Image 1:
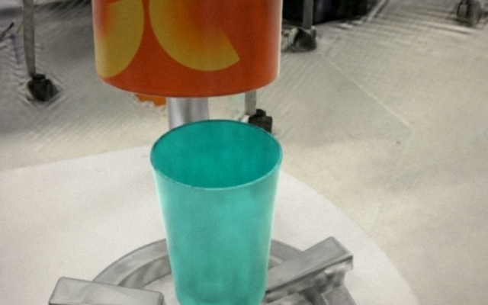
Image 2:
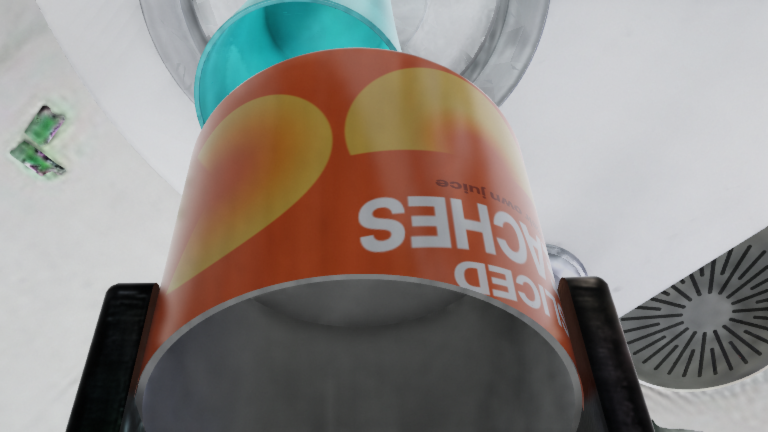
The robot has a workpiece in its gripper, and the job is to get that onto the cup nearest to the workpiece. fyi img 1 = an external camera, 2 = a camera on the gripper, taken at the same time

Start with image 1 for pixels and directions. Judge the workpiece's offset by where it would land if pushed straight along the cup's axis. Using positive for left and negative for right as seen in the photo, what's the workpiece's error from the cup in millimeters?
+9.0 mm
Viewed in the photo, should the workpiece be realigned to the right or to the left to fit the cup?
Right
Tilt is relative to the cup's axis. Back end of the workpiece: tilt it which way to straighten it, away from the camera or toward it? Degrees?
Toward the camera, 10.4°
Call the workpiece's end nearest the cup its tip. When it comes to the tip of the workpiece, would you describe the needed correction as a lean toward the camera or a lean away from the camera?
Away
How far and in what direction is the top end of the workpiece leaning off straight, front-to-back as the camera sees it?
10.4° away from the camera
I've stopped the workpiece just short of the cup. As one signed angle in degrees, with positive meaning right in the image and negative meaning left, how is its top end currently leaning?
2.0°
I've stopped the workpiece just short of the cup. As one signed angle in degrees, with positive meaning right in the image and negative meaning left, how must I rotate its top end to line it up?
-2.0°
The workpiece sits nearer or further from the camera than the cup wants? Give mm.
Further, 11.5 mm.
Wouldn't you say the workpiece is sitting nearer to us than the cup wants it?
No
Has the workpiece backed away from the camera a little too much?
Yes
